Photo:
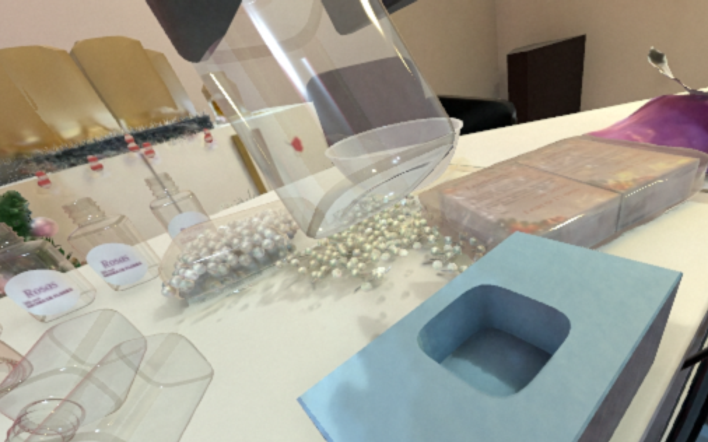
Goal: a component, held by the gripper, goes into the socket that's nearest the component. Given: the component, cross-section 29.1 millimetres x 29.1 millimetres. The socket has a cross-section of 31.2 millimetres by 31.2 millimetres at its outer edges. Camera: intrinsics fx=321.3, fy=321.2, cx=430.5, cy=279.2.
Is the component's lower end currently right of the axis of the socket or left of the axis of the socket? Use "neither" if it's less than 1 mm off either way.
Left
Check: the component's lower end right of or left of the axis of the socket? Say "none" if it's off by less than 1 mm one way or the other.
Left
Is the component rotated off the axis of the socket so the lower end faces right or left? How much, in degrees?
20.8° right
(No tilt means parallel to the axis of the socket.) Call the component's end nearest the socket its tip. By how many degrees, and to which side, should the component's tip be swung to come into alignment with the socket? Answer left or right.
20.8 degrees, left
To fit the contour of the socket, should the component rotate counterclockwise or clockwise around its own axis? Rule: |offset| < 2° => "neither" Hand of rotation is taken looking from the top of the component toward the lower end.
neither
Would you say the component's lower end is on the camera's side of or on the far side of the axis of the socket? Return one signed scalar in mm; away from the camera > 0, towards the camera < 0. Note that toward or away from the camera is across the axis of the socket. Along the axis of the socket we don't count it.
2.0
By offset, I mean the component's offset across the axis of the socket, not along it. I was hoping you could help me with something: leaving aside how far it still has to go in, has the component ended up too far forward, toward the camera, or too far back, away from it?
back
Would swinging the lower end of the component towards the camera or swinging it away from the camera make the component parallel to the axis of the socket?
Away
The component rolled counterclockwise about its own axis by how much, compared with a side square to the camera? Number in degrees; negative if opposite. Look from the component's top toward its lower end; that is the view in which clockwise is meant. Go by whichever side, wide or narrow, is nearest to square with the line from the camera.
29.7
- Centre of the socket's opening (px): [491, 329]
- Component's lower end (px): [383, 198]
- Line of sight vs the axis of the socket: 44.7°
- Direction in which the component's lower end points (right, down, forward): [0.53, 0.84, 0.10]
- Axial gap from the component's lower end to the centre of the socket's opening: 37.6 mm
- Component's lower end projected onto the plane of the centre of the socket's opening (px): [422, 336]
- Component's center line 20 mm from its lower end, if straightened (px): [349, 75]
